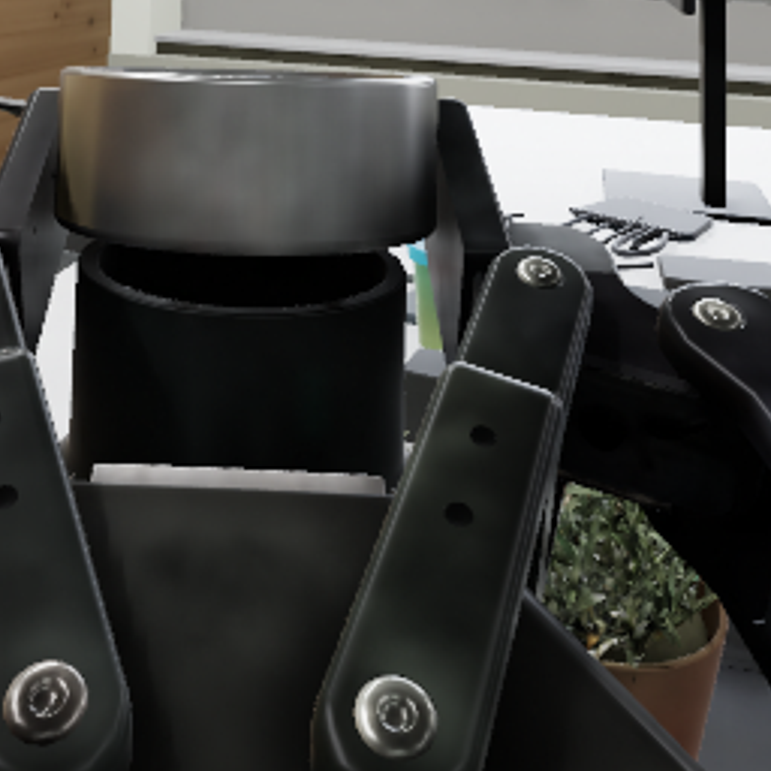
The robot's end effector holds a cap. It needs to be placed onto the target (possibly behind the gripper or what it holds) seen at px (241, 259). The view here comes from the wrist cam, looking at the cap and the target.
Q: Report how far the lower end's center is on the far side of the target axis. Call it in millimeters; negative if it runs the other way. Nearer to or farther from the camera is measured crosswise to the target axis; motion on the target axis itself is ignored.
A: -0.6
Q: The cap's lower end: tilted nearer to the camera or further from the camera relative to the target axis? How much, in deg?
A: nearer, 6°
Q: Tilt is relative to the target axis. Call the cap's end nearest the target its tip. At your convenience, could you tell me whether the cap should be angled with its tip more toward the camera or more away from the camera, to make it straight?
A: Away
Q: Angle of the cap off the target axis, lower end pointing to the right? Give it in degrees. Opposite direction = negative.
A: 1
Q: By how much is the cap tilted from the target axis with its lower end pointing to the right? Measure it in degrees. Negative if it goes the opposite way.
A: 1
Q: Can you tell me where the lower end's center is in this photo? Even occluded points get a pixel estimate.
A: [245, 224]
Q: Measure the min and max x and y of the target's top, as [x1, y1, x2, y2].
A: [77, 216, 407, 315]
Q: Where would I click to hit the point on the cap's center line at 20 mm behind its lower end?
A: [248, 85]
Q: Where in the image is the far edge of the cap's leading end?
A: [246, 199]
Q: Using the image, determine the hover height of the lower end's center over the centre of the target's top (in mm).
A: 5.2 mm
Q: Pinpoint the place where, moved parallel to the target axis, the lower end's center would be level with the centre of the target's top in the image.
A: [244, 260]
